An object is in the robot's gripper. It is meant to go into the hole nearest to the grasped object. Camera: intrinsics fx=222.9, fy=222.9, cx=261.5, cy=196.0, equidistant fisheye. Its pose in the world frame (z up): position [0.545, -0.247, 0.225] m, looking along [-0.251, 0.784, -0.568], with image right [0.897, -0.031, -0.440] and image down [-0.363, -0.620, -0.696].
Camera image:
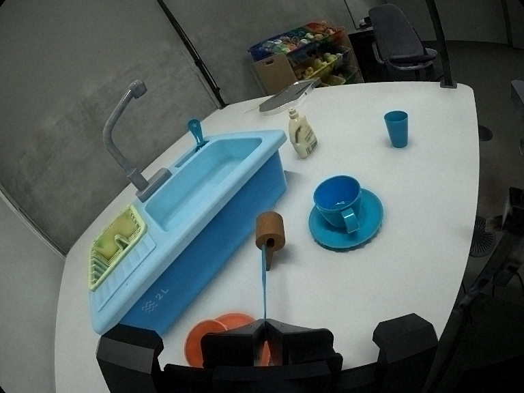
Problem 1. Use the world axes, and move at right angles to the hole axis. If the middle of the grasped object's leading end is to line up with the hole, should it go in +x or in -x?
+x
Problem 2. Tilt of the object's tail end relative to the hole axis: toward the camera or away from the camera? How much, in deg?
0 deg
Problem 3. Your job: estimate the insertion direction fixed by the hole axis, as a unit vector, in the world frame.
[0.02, 1.00, 0.00]
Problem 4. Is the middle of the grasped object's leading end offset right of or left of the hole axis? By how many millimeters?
left, 7.8 mm
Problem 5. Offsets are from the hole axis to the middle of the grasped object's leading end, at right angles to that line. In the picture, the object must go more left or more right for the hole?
More right
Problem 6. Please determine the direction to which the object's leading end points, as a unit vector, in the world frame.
[0.02, 1.00, 0.00]
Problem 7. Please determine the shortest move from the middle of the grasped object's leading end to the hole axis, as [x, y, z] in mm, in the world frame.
[7.7, -0.1, -1.9]
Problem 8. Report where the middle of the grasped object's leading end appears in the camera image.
[263, 245]
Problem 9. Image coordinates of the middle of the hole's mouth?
[270, 243]
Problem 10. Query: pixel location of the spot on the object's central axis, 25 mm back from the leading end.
[263, 264]
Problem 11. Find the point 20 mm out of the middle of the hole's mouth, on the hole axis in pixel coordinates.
[271, 258]
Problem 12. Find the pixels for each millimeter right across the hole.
0.9
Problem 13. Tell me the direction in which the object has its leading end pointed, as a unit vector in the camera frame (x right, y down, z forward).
[-0.01, -0.63, 0.78]
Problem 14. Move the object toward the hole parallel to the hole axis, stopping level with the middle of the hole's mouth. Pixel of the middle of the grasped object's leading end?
[263, 244]
